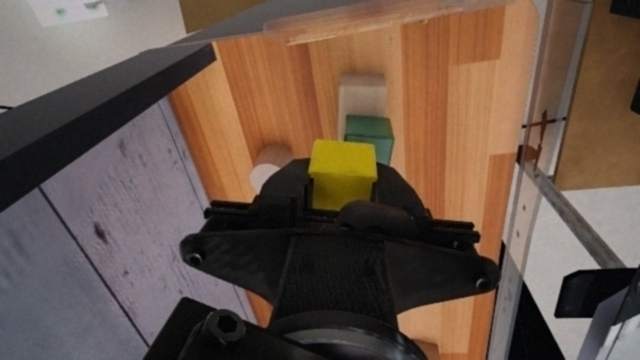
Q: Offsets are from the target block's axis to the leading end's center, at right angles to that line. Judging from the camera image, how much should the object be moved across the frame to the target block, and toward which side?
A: 13.0 mm toward the right

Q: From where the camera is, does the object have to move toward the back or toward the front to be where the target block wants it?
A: back

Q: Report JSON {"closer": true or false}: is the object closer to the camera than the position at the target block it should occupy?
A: {"closer": true}

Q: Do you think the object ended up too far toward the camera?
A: Yes
